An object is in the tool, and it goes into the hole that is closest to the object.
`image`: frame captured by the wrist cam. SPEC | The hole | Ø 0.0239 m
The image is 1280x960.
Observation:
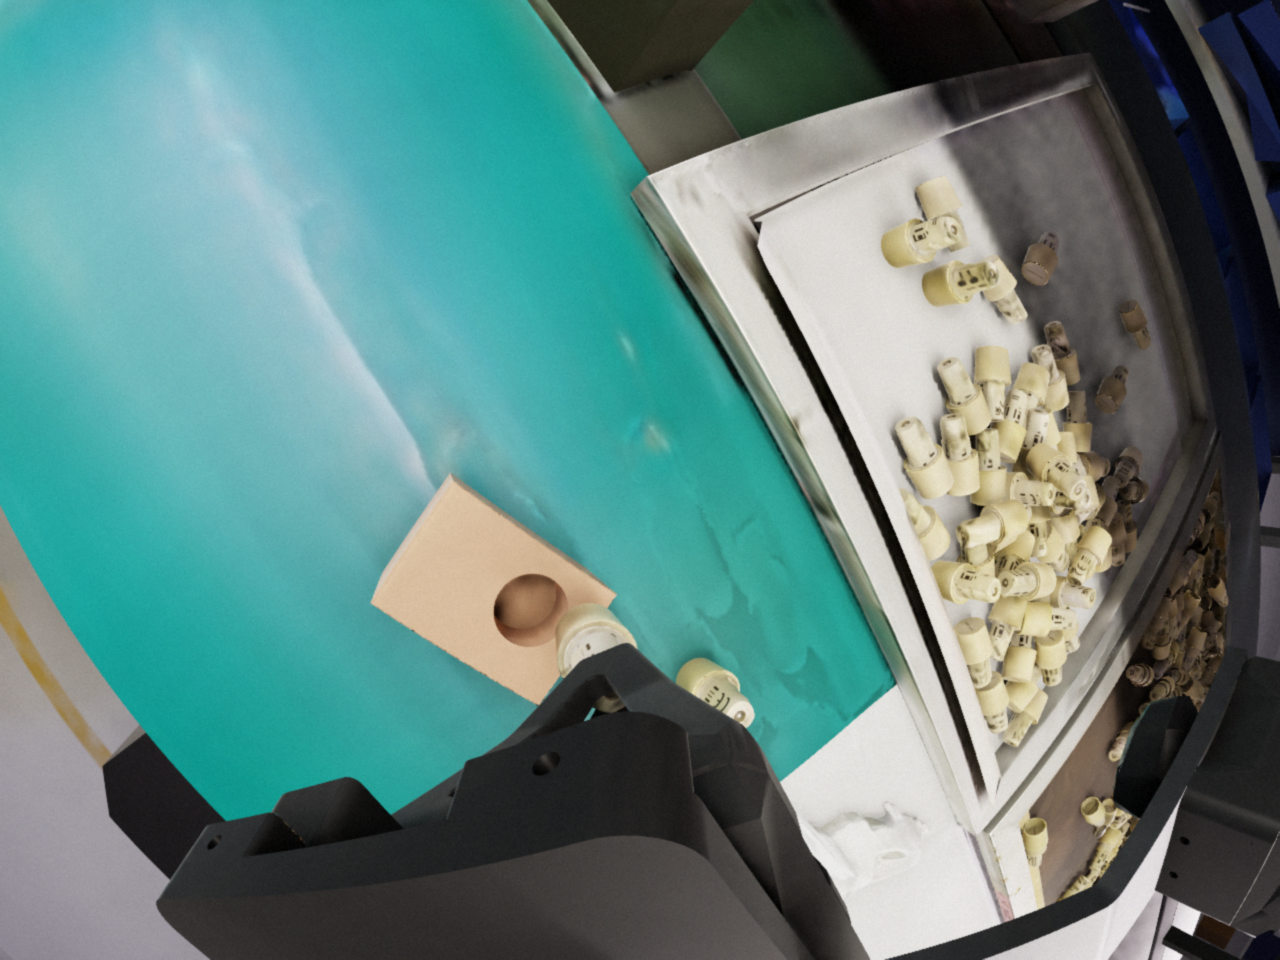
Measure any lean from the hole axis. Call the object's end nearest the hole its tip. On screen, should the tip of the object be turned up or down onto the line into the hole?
down
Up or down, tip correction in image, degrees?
Down 2°
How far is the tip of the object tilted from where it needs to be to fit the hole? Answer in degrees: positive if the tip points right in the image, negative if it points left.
+6°
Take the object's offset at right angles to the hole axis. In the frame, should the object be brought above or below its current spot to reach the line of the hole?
Above
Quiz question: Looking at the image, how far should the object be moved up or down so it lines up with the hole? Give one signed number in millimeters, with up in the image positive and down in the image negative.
+5 mm
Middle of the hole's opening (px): (531, 611)
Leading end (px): (587, 633)
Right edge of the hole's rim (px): (568, 608)
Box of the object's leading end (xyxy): [554, 602, 619, 663]
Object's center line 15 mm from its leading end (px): (595, 652)
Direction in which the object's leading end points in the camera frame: [-0.23, -0.11, 0.97]
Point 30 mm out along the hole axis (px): (548, 641)
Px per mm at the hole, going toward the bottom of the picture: 3.1
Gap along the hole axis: 10 mm
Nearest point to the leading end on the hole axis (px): (536, 620)
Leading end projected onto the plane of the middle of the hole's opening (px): (579, 623)
